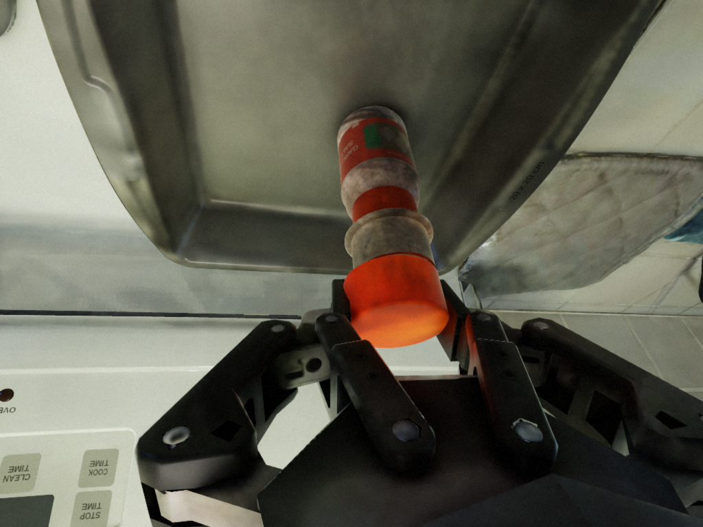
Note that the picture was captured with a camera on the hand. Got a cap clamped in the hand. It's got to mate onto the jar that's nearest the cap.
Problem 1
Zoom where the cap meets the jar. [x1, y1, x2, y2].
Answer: [300, 190, 480, 370]
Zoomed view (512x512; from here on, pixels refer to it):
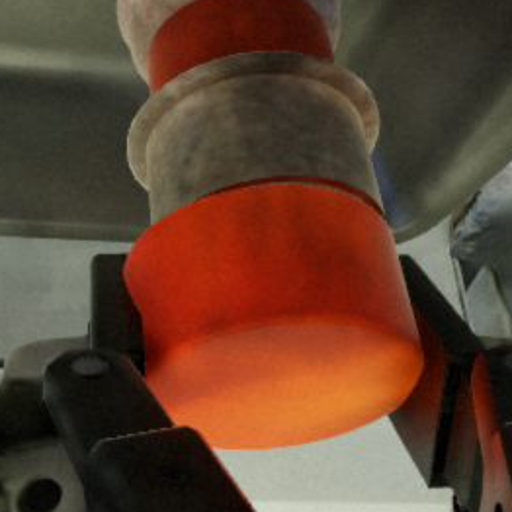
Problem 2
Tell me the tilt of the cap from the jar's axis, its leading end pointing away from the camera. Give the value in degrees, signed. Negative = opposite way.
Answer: 0
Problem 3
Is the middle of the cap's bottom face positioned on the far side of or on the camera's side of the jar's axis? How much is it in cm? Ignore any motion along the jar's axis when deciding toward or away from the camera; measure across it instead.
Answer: camera's side, 0.2 cm
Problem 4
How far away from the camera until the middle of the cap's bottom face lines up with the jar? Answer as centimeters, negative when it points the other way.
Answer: 0.2
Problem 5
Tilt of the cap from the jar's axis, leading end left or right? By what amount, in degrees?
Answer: right, 1°
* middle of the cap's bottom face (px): (257, 266)
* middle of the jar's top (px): (270, 247)
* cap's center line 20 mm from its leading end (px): (275, 378)
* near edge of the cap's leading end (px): (242, 186)
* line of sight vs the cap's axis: 58°
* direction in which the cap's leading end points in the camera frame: [-0.07, -0.80, 0.59]
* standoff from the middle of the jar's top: 0.5 cm
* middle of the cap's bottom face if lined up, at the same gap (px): (274, 271)
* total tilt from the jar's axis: 1°
